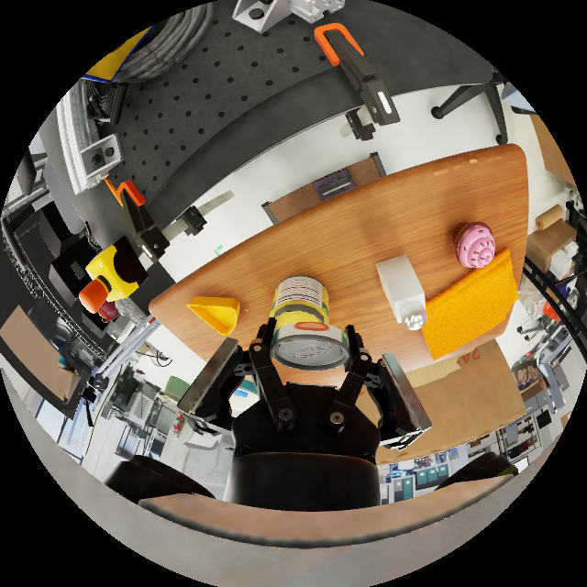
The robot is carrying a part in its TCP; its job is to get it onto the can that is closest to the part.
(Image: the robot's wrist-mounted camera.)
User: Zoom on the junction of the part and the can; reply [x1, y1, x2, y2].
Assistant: [260, 260, 400, 400]
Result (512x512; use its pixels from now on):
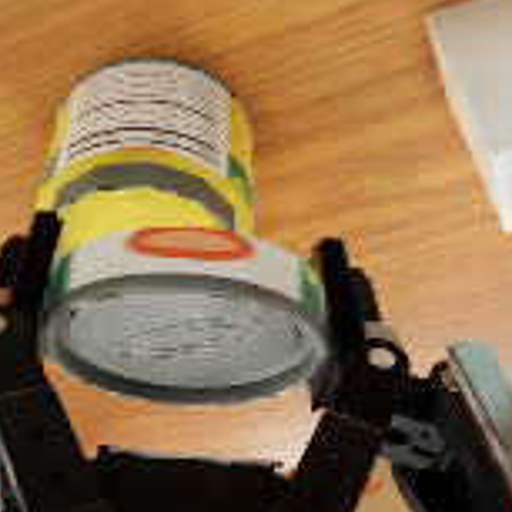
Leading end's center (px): (186, 301)
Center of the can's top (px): (140, 255)
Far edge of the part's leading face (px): (177, 355)
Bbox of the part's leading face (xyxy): [50, 226, 323, 356]
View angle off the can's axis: 50°
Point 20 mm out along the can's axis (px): (133, 312)
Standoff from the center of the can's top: 31.6 mm
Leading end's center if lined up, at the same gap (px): (128, 349)
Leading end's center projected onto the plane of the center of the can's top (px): (192, 203)
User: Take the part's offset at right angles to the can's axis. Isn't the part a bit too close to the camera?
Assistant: Yes
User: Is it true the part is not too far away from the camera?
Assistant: Yes
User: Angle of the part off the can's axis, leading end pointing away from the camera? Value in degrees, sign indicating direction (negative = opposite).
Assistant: -9
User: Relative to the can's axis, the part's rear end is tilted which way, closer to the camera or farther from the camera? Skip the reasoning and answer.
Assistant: Farther
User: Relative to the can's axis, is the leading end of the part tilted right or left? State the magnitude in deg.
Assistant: 0°
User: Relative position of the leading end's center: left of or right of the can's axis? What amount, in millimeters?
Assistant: Right, 12.7 mm
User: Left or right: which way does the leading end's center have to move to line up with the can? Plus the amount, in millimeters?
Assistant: Left, 12.7 mm
